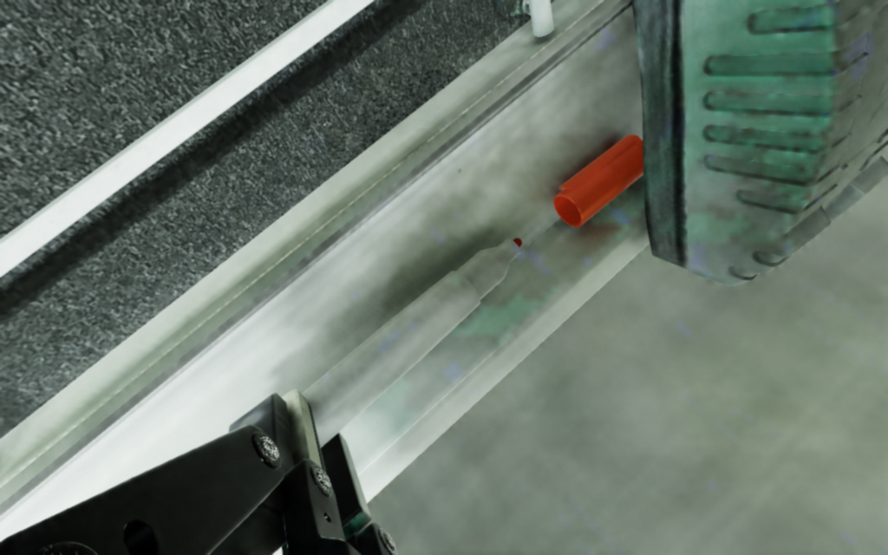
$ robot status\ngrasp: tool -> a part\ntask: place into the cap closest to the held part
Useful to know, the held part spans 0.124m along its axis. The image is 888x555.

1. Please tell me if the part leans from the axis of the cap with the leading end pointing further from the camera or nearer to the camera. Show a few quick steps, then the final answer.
If it were straight, the part would be seen about 67° from end-on
It's seen about 61° from end-on
Its rear end leans 67 - 61 = 6° nearer to the camera, so its leading end points further from the camera
So: further
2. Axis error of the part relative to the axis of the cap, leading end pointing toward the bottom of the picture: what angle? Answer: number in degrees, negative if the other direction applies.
-3
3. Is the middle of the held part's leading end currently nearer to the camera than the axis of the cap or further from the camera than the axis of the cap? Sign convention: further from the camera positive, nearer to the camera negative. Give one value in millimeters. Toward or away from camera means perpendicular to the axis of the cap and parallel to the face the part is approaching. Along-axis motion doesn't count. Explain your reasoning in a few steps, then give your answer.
Leading end at (520, 240), cap at (567, 211)
Gap along the axis ≈ 25.0 mm
Pushed straight in, it lands at (566, 204)
Its miss has a component of 2.7 px nearer to the camera
Scale that way ≈ 1.31 px/mm
Offset = 2.7 / 1.31 = 2.1 mm
So: -2.1
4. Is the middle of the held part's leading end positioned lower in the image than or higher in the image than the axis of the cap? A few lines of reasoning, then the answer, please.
Leading end at (520, 240), cap at (567, 211)
Gap along the axis ≈ 25.0 mm
Pushed straight in, it lands at (566, 204)
Its miss has a component of 6.2 px toward the top of the picture
Scale that way ≈ 2.47 px/mm
Offset = 6.2 / 2.47 = 2.5 mm
So: higher
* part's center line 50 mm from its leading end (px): (425, 322)
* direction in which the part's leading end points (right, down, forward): [0.73, -0.61, 0.31]
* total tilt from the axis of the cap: 7 degrees
